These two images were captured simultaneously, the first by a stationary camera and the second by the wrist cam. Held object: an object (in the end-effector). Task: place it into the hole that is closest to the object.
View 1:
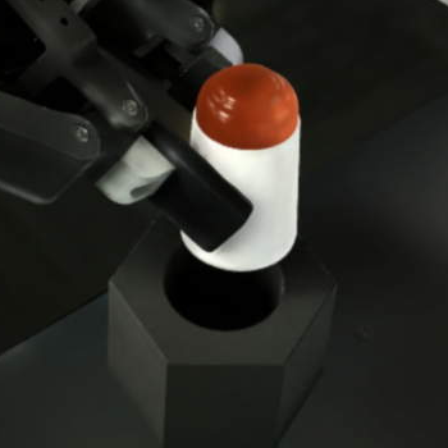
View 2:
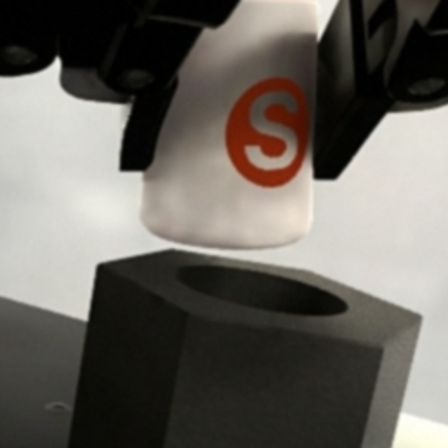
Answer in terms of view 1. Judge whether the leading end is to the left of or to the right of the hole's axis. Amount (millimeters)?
3.0 mm right

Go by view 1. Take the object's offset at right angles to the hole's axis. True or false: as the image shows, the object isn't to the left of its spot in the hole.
True

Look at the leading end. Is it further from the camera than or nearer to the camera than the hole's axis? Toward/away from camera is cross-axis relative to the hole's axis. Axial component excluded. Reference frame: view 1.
further

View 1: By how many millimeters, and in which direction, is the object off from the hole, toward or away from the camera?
9.3 mm away from the camera

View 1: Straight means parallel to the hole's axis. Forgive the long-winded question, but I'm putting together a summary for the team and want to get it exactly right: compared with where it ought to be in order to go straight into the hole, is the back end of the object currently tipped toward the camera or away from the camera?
Away

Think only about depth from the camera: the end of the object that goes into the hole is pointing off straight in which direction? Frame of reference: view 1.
Toward the camera

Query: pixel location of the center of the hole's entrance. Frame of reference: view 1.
[223, 281]

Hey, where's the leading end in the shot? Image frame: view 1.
[237, 235]

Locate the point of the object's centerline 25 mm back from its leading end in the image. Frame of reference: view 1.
[242, 172]

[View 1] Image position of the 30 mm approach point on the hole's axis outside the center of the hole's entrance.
[229, 218]

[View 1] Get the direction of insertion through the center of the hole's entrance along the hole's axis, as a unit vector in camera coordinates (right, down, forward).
[-0.06, 0.63, 0.78]

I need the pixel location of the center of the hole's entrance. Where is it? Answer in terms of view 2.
[258, 288]

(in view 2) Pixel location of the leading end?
[222, 232]

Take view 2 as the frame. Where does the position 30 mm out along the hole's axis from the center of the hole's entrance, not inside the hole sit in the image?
[287, 146]

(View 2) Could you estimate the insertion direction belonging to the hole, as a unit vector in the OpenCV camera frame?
[-0.15, 0.97, 0.19]

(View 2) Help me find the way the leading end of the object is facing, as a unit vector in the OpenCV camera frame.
[-0.01, 0.97, 0.25]

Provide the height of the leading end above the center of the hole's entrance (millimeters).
10.7

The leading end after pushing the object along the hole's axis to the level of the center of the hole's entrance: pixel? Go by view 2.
[213, 282]

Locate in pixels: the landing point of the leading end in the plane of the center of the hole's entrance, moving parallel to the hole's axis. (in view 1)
[235, 257]

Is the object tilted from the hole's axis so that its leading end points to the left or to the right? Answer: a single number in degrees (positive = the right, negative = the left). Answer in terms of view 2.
7

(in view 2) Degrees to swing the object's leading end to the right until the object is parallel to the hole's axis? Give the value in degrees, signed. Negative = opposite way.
-7
